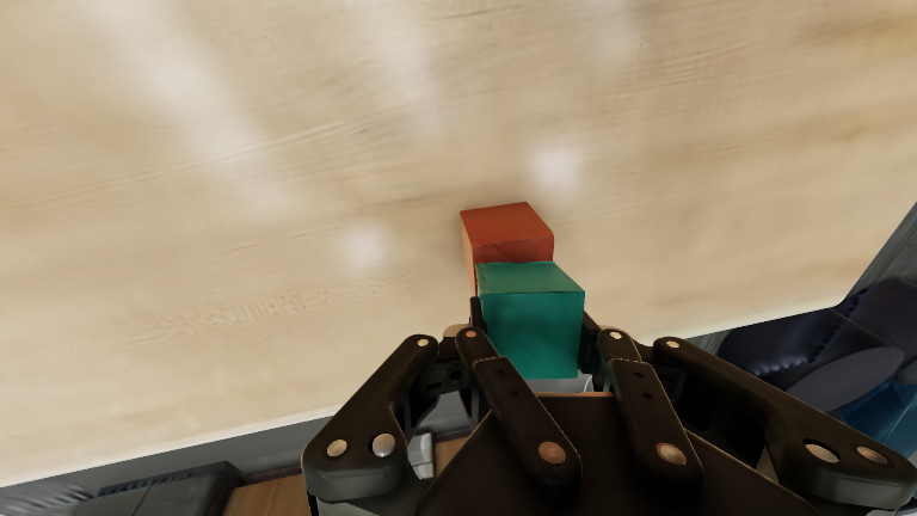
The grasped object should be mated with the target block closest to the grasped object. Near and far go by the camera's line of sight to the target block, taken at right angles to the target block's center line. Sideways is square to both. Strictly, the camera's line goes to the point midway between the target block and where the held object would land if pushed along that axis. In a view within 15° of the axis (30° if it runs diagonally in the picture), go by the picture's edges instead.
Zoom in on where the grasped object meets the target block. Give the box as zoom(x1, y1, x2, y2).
zoom(380, 160, 610, 390)
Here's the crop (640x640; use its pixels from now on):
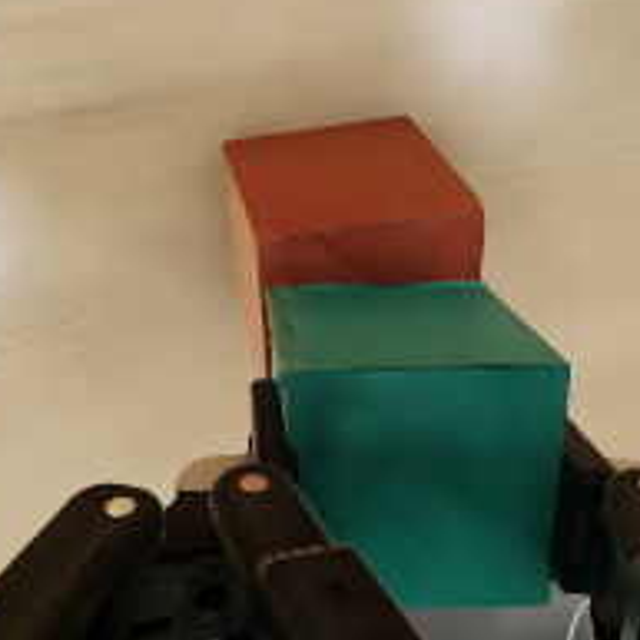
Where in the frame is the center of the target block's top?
(372, 318)
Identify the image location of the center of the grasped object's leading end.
(374, 383)
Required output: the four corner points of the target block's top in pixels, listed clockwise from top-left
(254, 240), (489, 204), (472, 385), (269, 418)
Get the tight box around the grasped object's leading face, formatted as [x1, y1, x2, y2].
[266, 278, 486, 481]
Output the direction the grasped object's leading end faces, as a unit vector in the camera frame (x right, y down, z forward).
[0.01, -0.26, 0.96]
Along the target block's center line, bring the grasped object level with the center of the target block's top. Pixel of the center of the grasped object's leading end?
(356, 343)
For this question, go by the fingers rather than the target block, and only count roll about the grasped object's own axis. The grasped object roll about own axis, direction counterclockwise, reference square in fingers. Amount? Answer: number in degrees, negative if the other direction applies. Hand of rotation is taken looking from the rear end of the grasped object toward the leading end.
2
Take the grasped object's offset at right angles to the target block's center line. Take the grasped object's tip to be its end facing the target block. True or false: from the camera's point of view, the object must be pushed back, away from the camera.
False
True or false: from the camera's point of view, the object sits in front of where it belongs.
False
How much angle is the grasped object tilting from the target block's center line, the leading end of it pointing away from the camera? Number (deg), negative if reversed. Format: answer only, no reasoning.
19
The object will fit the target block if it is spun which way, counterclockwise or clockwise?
counterclockwise
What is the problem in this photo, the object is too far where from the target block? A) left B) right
A
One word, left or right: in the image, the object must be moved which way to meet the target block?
right
